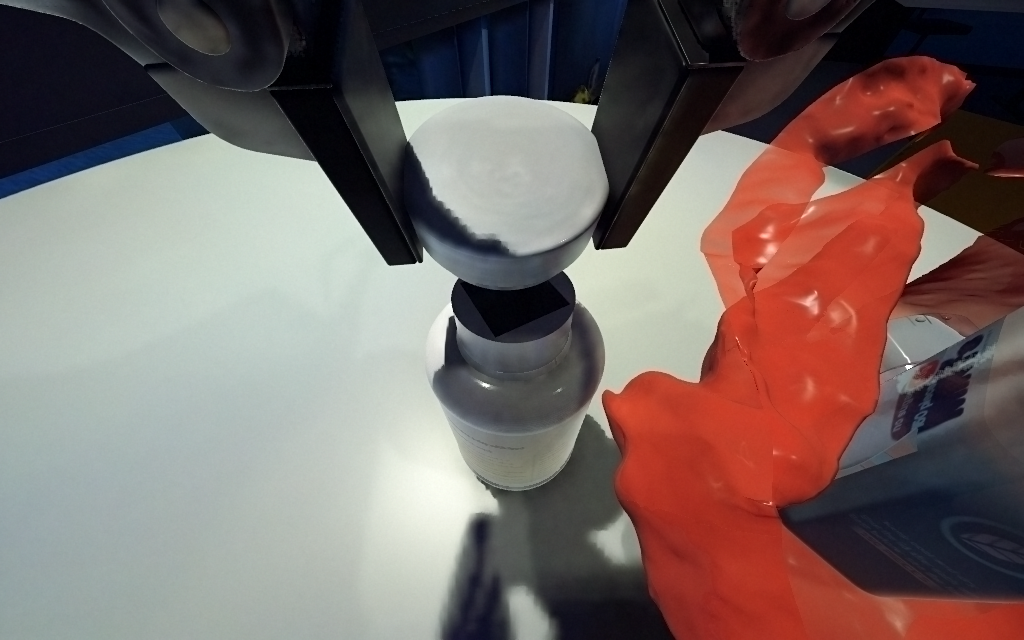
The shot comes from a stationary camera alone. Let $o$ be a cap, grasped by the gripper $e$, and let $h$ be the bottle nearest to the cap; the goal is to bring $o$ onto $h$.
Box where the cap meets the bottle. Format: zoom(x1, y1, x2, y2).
zoom(340, 100, 650, 410)
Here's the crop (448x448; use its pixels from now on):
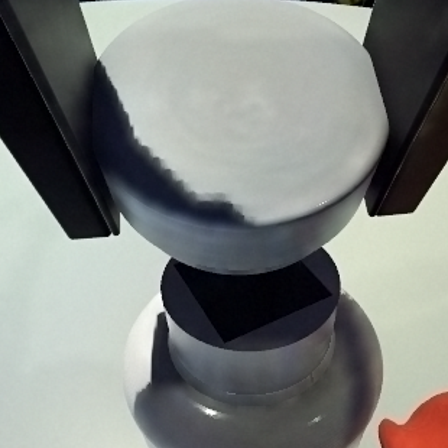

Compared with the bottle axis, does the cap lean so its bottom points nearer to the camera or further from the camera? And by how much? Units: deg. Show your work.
If it were straight, the cap would be seen about 57° from end-on
It's seen about 39° from end-on
Its rear end leans 57 - 39 = 18° nearer to the camera, so its bottom points further from the camera
Answer: Further, 18 degrees

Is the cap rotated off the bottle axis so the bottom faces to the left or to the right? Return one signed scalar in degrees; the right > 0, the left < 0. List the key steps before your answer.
Bottom at (237, 174)
10 mm back along its center line: (238, 127)
If it were straight, that would be at (235, 112)
The difference has a component of 2.9 px to the right
At about 7.04 px/mm, that's 2.9 / 7.04 = 0.4 mm
Its rear end leans asin(0.4 / 10) = 2° that way, so its bottom points to the left
Answer: -2

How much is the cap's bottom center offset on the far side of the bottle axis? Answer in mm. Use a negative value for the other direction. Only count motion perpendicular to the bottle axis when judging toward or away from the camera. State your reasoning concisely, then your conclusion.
Bottom at (237, 174), bottle at (250, 278)
Gap along the axis ≈ 16.3 mm
Pushed straight on, it lands at (240, 250)
Its miss has a component of 28.4 px further from the camera
Scale that way ≈ 3.78 px/mm
Offset = 28.4 / 3.78 = 7.5 mm
Answer: +7.5

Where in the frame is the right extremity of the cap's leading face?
(349, 173)

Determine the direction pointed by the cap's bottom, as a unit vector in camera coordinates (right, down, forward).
[-0.03, 0.36, 0.93]
